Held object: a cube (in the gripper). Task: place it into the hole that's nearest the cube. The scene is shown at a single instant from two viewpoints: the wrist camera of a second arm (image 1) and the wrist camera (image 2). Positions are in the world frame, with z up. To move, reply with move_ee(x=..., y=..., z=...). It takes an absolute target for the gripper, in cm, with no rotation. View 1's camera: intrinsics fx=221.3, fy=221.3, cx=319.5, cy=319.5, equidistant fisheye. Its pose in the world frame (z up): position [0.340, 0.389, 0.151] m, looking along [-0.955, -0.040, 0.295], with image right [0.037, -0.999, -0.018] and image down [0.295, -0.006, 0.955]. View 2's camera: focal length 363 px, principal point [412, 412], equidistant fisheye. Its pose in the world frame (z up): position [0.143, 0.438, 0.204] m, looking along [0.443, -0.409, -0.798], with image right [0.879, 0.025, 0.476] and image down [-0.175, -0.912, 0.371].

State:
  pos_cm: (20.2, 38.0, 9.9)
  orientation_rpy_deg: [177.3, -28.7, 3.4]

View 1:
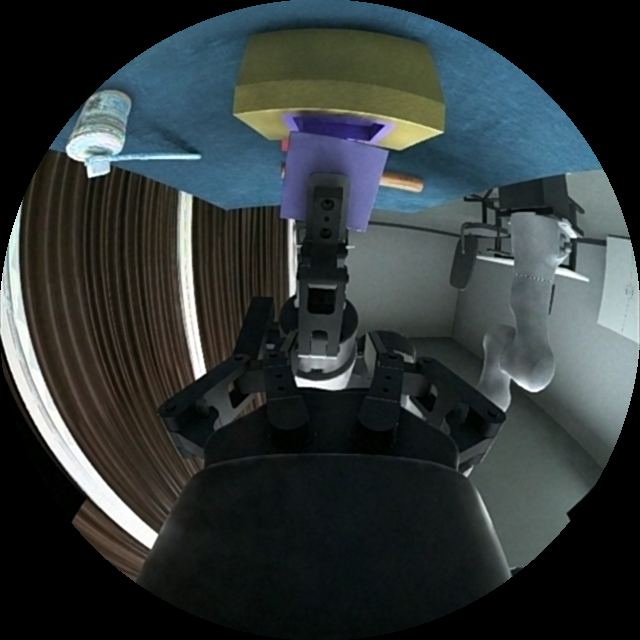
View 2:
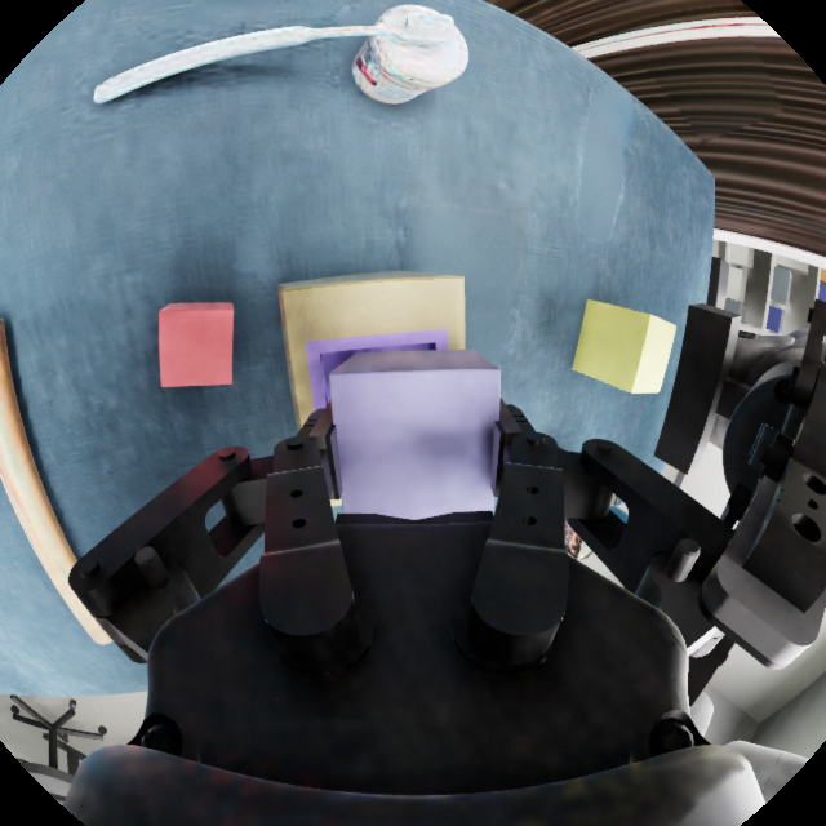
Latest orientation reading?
[177.3, -28.7, 3.4]

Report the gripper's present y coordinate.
38.0
